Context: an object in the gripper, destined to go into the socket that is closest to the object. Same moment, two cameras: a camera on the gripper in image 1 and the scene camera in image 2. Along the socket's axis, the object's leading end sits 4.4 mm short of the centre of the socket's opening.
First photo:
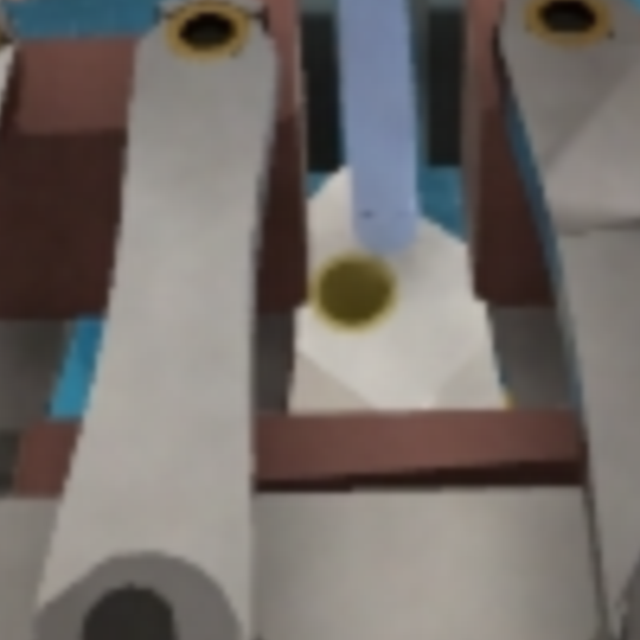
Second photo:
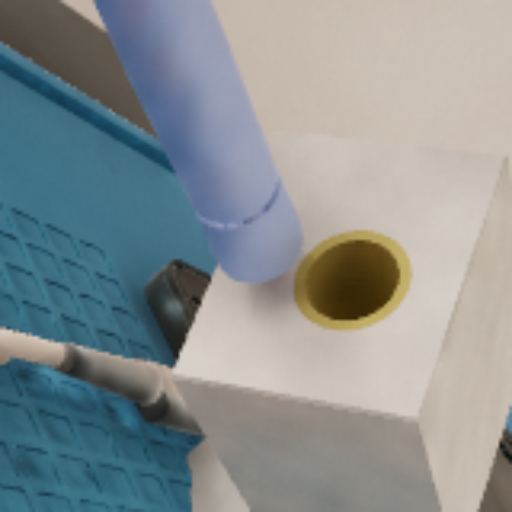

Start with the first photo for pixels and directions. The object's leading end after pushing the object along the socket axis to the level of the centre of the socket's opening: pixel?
[387, 244]

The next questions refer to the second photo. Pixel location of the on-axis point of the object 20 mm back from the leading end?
[208, 127]

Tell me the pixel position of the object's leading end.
[262, 252]

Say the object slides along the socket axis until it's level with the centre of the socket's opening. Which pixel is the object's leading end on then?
[272, 276]

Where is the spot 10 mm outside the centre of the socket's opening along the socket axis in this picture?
[334, 224]

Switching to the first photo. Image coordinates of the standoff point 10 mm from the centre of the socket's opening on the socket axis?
[349, 259]

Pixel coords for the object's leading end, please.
[385, 230]

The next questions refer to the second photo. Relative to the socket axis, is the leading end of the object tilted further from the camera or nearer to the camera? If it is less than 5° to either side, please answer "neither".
neither

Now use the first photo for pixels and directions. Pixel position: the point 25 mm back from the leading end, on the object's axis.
[380, 138]

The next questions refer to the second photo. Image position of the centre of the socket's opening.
[351, 279]

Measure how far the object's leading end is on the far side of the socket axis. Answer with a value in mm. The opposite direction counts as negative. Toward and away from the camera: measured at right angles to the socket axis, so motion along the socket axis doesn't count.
+4.9

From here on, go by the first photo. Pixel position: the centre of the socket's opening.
[353, 291]

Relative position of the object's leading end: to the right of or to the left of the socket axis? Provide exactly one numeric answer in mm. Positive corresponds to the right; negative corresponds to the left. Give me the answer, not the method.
+6.3

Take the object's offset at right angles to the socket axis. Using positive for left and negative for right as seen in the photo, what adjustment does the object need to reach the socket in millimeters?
+6.3 mm
